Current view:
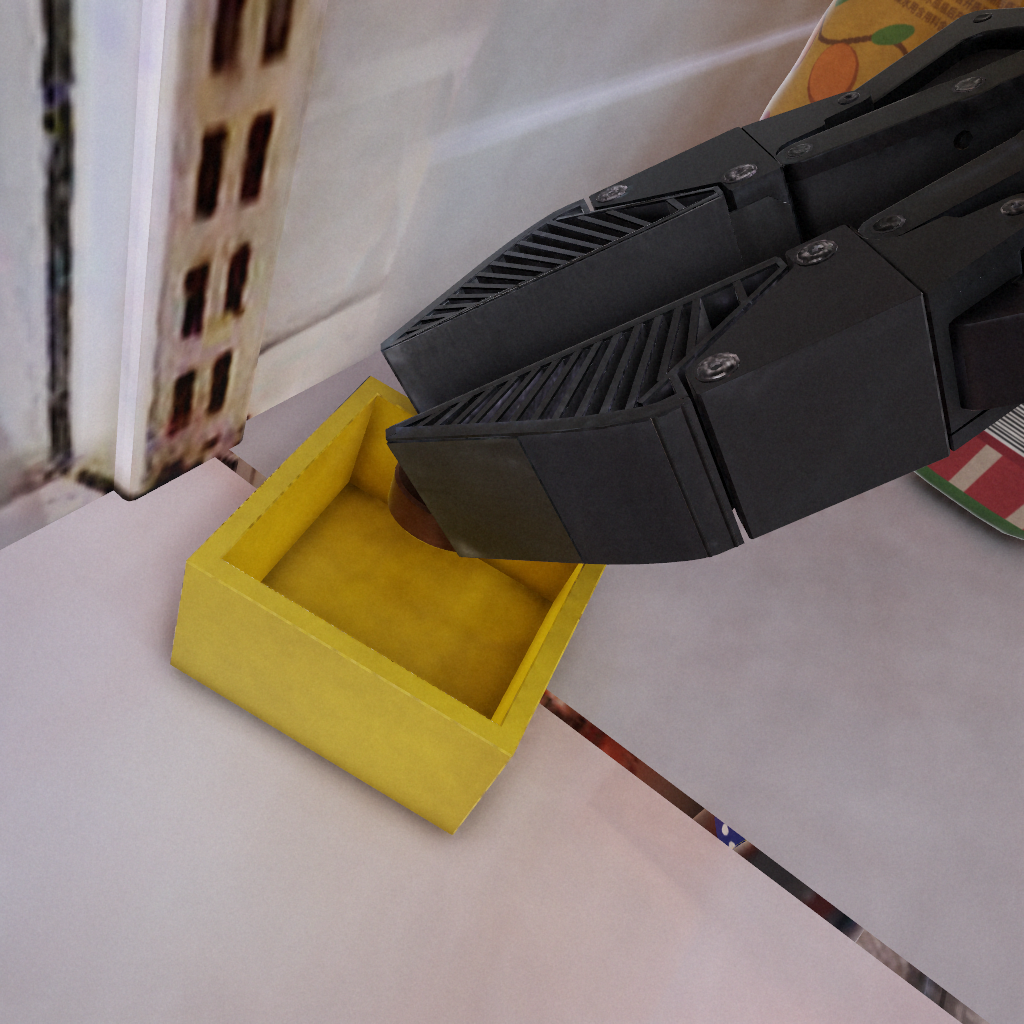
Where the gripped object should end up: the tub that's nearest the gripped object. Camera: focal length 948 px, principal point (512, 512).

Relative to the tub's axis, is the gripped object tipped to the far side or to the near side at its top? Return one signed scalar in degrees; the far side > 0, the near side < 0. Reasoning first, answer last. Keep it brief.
If it were straight, the gripped object would be seen about 43° from end-on
It's seen about 55° from end-on
Its top leans 55 - 43 = 12° to the far side, so its bottom points to the near side
So: 12
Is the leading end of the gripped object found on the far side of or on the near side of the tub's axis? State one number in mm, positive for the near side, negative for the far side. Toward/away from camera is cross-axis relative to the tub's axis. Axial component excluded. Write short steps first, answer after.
Bottom at (450, 513), tub at (432, 540)
Gap along the axis ≈ 4.4 mm
Pushed straight in, it lands at (443, 528)
Its miss has a component of 15.1 px to the far side
Scale that way ≈ 4.12 px/mm
Offset = 15.1 / 4.12 = 3.7 mm
So: -3.7
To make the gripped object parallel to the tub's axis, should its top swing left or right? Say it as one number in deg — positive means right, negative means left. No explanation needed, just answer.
6
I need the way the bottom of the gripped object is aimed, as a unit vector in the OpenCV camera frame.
[-0.29, 0.78, 0.55]
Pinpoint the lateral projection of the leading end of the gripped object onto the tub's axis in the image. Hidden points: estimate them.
(438, 525)
